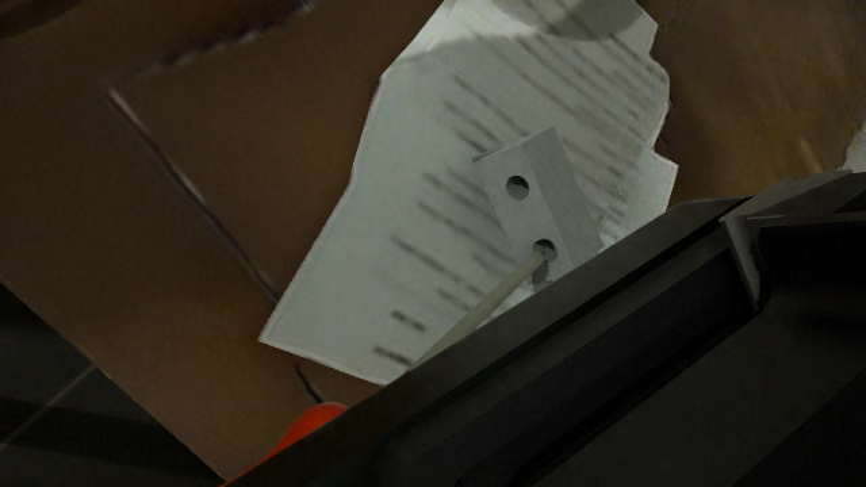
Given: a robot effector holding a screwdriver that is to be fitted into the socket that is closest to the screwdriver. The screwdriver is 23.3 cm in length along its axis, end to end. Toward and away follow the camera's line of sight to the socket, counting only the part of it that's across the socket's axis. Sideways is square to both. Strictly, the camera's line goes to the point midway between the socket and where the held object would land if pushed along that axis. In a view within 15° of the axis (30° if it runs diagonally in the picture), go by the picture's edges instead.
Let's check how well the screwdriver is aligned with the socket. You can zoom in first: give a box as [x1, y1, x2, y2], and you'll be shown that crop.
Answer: [480, 200, 620, 340]
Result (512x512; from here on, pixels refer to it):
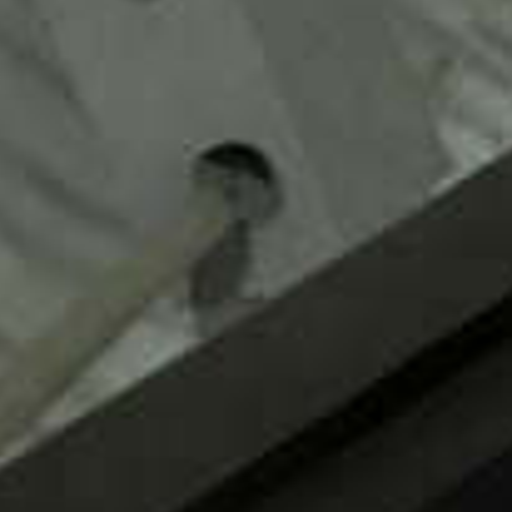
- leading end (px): (232, 189)
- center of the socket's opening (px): (237, 187)
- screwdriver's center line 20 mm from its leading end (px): (156, 263)
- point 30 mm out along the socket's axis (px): (115, 296)
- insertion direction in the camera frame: [0.56, -0.38, 0.74]
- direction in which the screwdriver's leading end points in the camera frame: [0.54, -0.38, 0.75]
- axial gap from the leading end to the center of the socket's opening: 7.2 mm
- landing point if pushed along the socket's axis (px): (259, 165)

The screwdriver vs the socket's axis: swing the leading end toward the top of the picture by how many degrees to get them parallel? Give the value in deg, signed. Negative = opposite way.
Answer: -1

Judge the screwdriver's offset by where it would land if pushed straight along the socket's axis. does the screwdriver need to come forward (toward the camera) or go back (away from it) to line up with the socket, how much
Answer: back, 4.3 mm

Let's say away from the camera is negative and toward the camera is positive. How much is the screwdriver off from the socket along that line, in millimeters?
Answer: +4.3 mm

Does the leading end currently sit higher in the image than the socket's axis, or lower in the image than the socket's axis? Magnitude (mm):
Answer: 0.1 mm higher

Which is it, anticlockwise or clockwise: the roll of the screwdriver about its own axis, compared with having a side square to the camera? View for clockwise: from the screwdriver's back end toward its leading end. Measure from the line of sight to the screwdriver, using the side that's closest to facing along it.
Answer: clockwise
